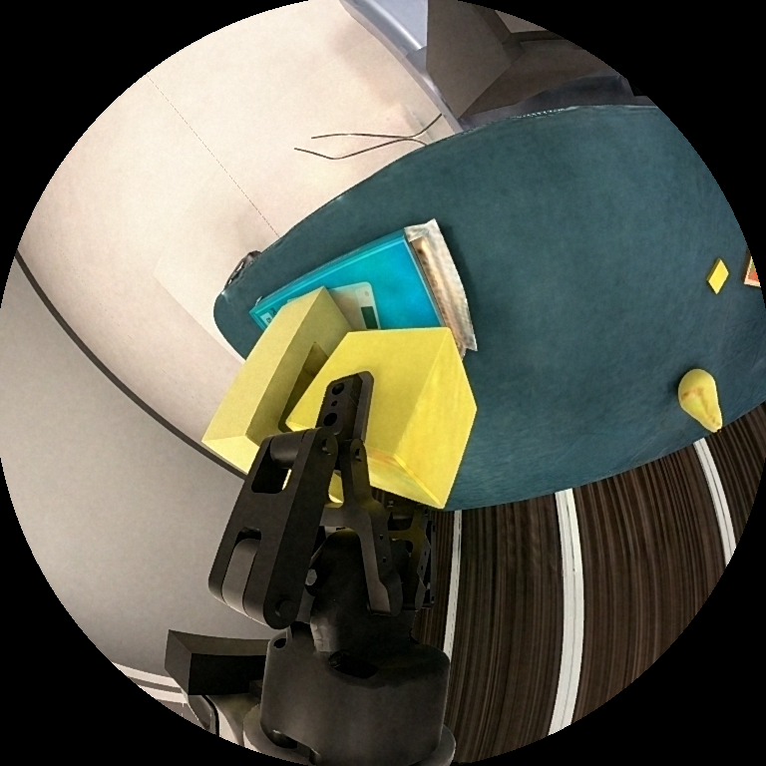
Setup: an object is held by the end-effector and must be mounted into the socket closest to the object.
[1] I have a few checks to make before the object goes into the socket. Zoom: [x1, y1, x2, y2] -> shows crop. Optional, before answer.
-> [260, 260, 510, 510]
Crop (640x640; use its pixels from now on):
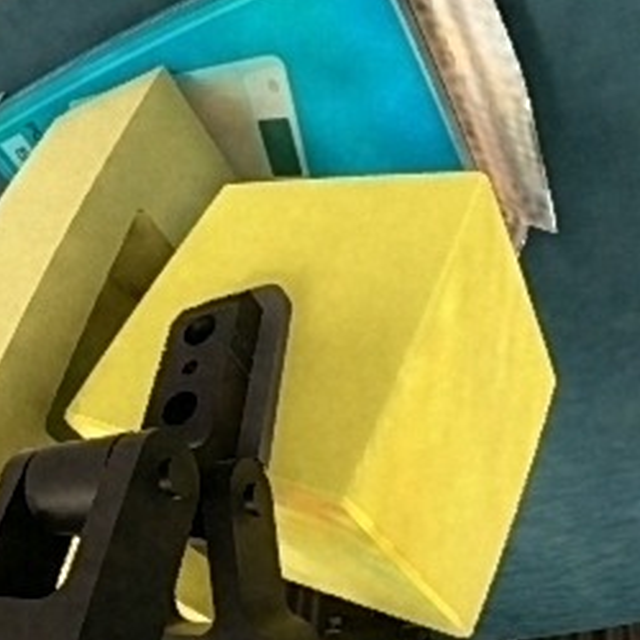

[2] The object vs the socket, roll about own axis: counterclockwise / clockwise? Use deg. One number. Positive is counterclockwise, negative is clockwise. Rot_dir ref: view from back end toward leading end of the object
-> 0
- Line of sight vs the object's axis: 47 degrees
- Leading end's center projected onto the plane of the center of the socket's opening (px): (179, 390)
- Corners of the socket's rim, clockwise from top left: (139, 203), (267, 366), (226, 572), (42, 429)
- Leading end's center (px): (226, 381)

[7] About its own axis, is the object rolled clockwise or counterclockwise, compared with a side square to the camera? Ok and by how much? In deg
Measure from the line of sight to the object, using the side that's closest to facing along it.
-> 29 degrees clockwise
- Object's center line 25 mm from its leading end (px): (304, 394)
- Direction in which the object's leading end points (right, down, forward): [-0.80, -0.06, 0.59]

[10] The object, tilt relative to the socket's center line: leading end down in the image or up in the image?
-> Up
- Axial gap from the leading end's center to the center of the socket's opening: 14.7 mm

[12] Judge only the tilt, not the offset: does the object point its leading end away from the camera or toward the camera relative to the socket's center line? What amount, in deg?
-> 13 degrees away

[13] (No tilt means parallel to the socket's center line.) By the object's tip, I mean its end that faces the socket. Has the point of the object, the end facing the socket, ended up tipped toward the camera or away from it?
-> Away from it
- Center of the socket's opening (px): (180, 391)
